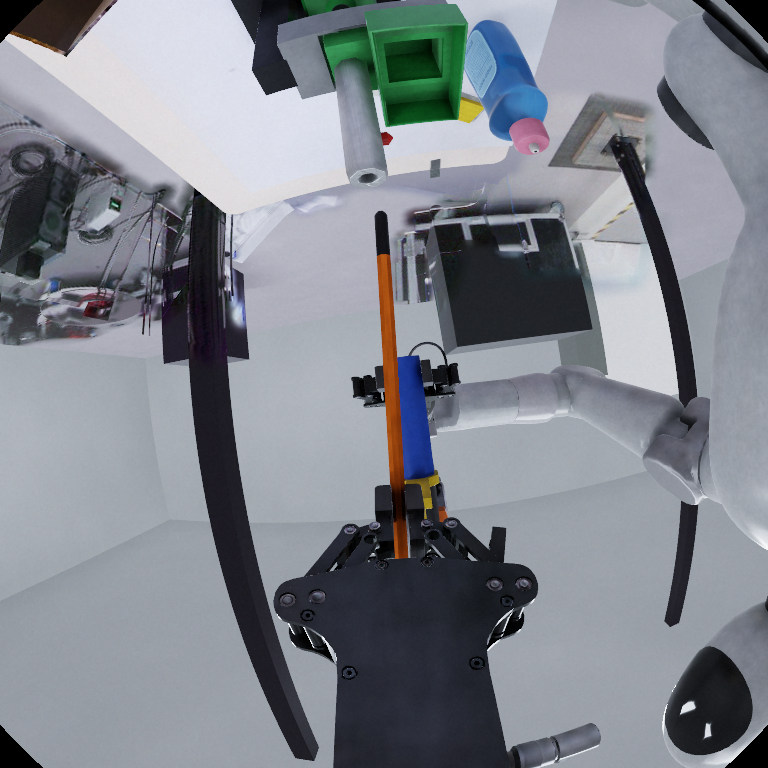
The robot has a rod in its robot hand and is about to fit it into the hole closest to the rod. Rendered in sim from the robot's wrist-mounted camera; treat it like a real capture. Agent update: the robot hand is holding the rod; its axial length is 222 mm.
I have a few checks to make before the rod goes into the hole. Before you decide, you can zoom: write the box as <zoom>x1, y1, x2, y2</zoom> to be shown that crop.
<zoom>330, 120, 470, 260</zoom>
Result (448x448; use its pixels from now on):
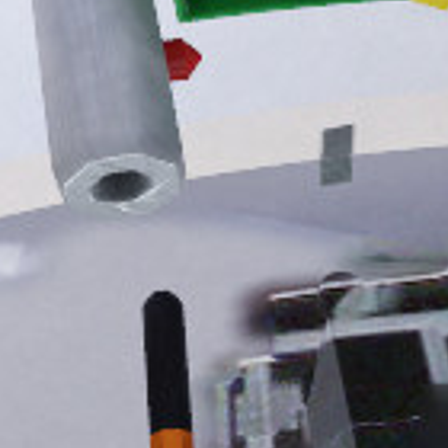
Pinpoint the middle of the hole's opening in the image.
(123, 188)
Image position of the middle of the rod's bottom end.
(161, 295)
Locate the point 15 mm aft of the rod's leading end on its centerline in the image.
(166, 370)
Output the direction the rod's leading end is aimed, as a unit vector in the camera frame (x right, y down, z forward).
[-0.06, -1.00, 0.07]
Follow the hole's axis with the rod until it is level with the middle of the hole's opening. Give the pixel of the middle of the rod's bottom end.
(141, 168)
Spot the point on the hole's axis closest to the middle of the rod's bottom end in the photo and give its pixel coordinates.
(141, 313)
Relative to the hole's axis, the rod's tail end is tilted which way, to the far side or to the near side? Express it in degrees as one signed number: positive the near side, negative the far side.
3
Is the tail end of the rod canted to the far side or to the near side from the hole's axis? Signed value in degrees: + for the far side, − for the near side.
-3
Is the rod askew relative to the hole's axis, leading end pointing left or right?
Right
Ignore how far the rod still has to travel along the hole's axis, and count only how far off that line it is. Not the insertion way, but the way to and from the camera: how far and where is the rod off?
6 mm too close to the camera
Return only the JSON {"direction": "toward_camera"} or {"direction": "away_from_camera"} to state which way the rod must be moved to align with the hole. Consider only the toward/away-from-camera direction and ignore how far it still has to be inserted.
{"direction": "away_from_camera"}
